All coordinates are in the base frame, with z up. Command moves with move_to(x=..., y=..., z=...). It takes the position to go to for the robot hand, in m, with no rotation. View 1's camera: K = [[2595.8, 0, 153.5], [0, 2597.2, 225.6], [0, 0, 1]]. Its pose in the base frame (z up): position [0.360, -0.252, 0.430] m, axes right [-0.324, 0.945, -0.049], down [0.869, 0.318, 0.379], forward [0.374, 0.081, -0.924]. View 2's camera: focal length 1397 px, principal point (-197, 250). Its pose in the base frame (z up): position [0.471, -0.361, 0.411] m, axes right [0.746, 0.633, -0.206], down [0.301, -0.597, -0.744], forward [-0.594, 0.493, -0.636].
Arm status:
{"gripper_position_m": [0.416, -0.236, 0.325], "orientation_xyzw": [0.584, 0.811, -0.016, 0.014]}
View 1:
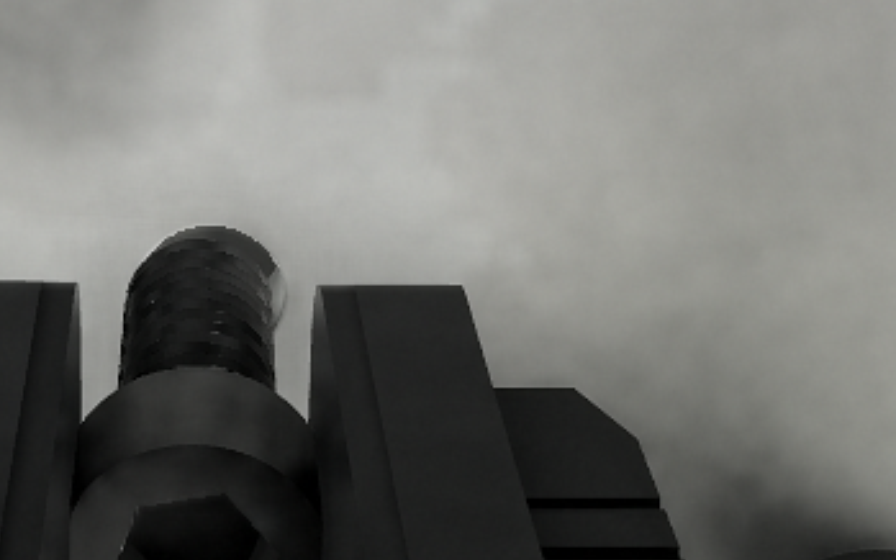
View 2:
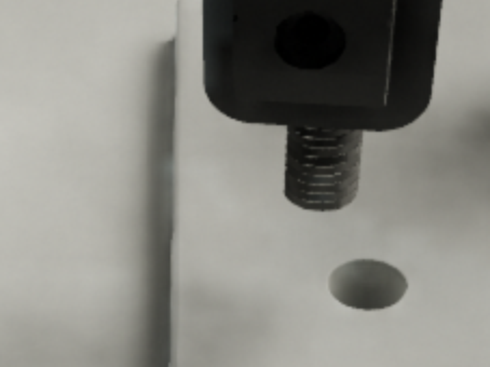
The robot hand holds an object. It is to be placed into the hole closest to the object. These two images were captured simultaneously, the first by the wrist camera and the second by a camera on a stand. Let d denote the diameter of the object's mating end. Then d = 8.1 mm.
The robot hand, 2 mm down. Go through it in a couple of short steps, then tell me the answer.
Now at [0.416, -0.236, 0.325]
Move by [0.000, 0.000, -0.002]
x: 0.416 + 0.000 = 0.416
y: -0.236 + 0.000 = -0.236
z: 0.325 - 0.002 = 0.323
Final answer: move_to(x=0.416, y=-0.236, z=0.323)
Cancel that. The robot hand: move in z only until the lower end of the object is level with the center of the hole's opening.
move_to(x=0.416, y=-0.236, z=0.311)
